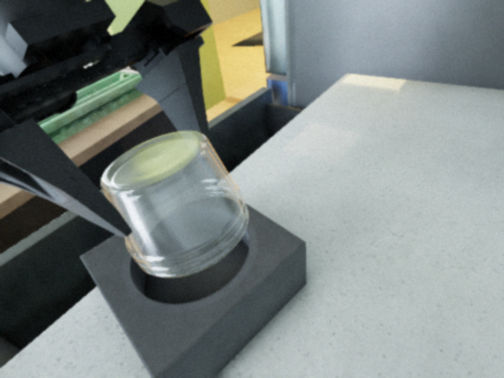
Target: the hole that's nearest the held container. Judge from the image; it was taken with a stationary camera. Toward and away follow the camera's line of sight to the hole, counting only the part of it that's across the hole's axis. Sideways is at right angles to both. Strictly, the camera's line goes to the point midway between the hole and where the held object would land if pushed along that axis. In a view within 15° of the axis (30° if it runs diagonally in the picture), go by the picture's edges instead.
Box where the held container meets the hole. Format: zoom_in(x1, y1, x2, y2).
zoom_in(60, 110, 290, 340)
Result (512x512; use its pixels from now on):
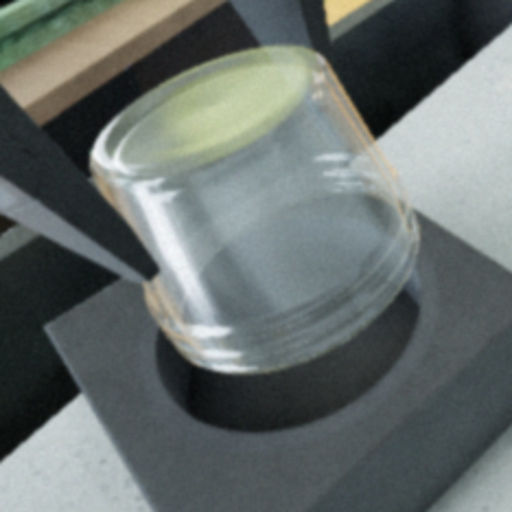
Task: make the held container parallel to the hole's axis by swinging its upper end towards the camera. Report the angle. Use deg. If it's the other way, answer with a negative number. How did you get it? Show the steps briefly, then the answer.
If it were straight, the held container would be seen about 46° from end-on
It's seen about 54° from end-on
Its upper end leans 54 - 46 = 8° further from the camera, so its lower end points nearer to the camera
Answer: +8
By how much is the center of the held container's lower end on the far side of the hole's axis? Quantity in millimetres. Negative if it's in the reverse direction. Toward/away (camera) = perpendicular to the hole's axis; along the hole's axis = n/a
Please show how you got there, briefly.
Lower end at (296, 270), hole at (289, 307)
Gap along the axis ≈ 8.4 mm
Pushed straight in, it lands at (303, 287)
Its miss has a component of 13.7 px further from the camera
Scale that way ≈ 2.23 px/mm
Offset = 13.7 / 2.23 = 6.1 mm
Answer: +6.1
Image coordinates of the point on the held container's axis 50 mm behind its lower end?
(228, 142)
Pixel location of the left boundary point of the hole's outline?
(156, 363)
